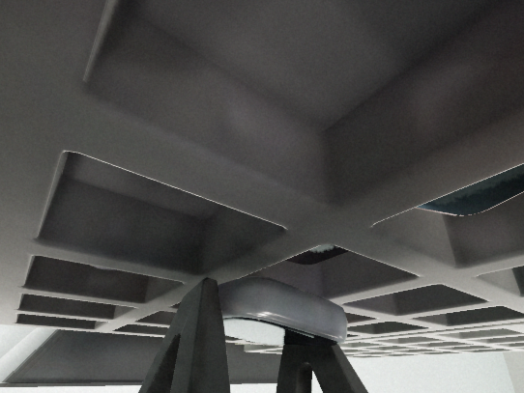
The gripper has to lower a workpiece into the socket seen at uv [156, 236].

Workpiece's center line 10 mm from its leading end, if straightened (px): (263, 330)
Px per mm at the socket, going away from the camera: 1.3
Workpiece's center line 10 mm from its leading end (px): (258, 329)
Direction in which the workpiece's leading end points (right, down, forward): [0.16, -0.88, 0.45]
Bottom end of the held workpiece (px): (264, 296)
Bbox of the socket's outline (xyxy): [34, 147, 291, 275]
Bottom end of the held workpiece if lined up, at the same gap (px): (147, 290)
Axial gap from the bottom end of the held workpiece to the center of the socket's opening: 17.4 mm
